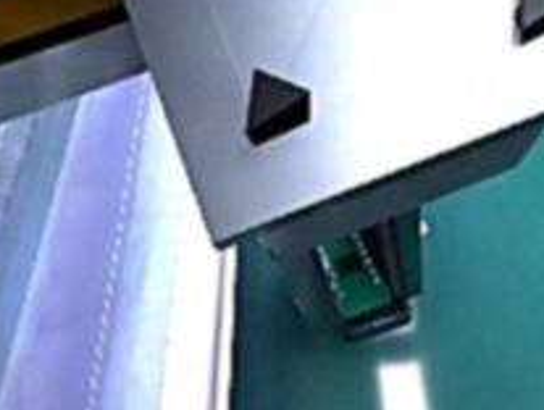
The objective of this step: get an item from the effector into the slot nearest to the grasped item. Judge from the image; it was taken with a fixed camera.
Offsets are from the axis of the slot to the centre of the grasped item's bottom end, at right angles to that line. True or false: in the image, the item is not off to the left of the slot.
False
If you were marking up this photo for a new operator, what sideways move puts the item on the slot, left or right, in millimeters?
Right, 1.6 mm
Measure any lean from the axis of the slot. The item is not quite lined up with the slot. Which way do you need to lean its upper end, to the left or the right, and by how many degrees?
To the right, 12°
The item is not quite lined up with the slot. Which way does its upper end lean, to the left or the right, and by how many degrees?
To the left, 12°
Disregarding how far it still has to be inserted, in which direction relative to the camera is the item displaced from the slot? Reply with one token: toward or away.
toward
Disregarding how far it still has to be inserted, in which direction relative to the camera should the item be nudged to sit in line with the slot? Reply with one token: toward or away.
away
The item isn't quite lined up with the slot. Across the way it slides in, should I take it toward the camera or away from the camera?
away
